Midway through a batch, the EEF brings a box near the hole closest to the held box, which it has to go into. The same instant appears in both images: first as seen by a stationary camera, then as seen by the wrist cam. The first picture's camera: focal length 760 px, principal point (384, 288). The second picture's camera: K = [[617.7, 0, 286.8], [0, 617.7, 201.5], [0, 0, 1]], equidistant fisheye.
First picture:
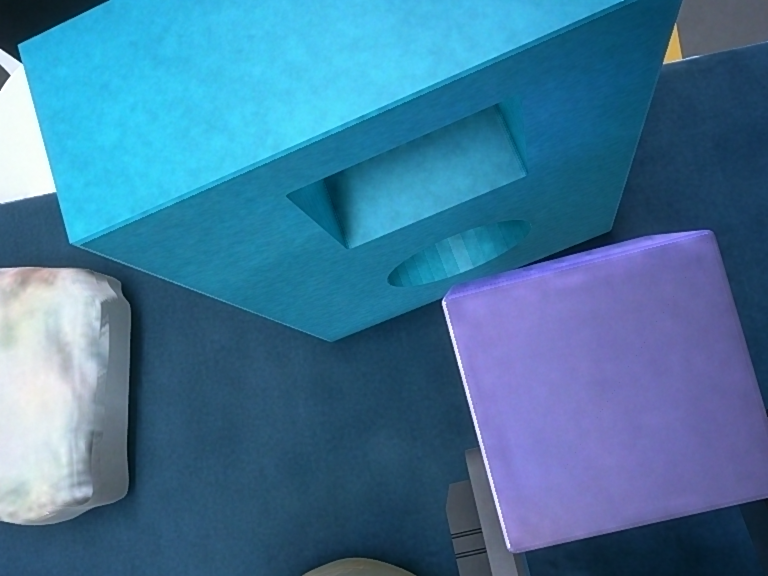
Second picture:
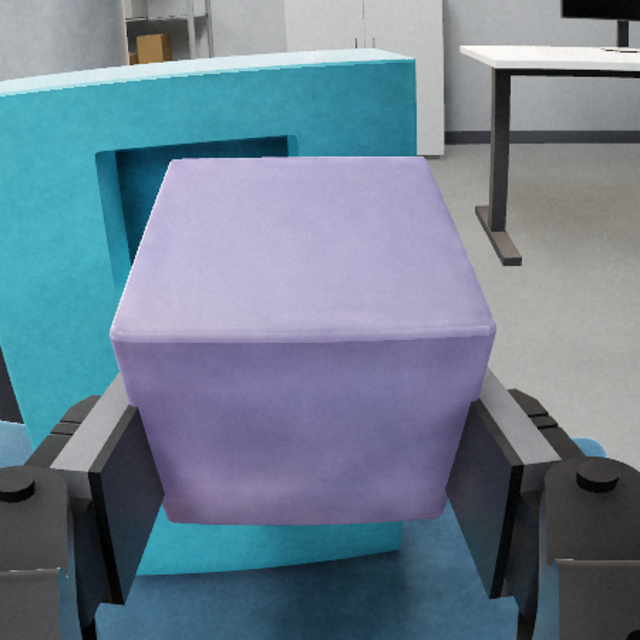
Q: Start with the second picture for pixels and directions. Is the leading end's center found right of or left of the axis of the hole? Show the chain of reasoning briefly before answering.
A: Leading end at (299, 258), hole at (204, 238)
Gap along the axis ≈ 29.9 mm
Pushed straight in, it lands at (285, 214)
Its miss has a component of 83.4 px right
Scale that way ≈ 3.82 px/mm
Offset = 83.4 / 3.82 = 21.8 mm
Answer: right

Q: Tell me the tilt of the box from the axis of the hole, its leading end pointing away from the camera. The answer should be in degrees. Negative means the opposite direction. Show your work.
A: If it were straight, the box would be seen about 24° from end-on
It's seen about 37° from end-on
Its rear end leans 37 - 24 = 13° away from the camera, so its leading end points towards the camera
Answer: -13

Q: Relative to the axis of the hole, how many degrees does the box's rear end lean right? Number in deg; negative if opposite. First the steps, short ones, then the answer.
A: Leading end at (299, 258)
50 mm back along its center line: (302, 449)
If it were straight, that would be at (341, 391)
The difference has a component of 41.5 px left
At about 6.71 px/mm, that's 41.5 / 6.71 = 6.2 mm
Its rear end leans asin(6.2 / 50) = 7° that way, so its leading end points right
Answer: -7

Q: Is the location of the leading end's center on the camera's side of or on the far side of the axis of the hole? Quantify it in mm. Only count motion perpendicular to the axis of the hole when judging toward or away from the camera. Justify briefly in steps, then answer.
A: The second picture: leading end at (299, 258), hole at (204, 238)
The first picture: leading end at (558, 260), hole at (420, 183)
Let g be the gap along the axis, d the offset away from the second picture's camera, and s the offset to the right in the second picture
s ≈ 21.8 mm
In the second picture it looks 3.1 mm out along the axis: 0.35 g + 0.92 d - 0.18 s = 3.1
In the first picture it looks 26.3 mm out along the axis: 0.94 g + 0.34 d - 0.02 s = 26.3
Solving: g = 29.8 mm, d = -3.7 mm
Answer: camera's side, 3.7 mm
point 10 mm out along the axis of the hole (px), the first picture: (435, 221)
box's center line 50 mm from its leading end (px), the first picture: (619, 483)
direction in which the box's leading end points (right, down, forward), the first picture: [-0.26, -0.96, -0.01]
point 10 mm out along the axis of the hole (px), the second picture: (203, 252)
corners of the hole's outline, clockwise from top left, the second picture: (94, 151), (297, 134), (306, 315), (122, 330)
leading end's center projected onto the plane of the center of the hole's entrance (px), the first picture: (506, 140)
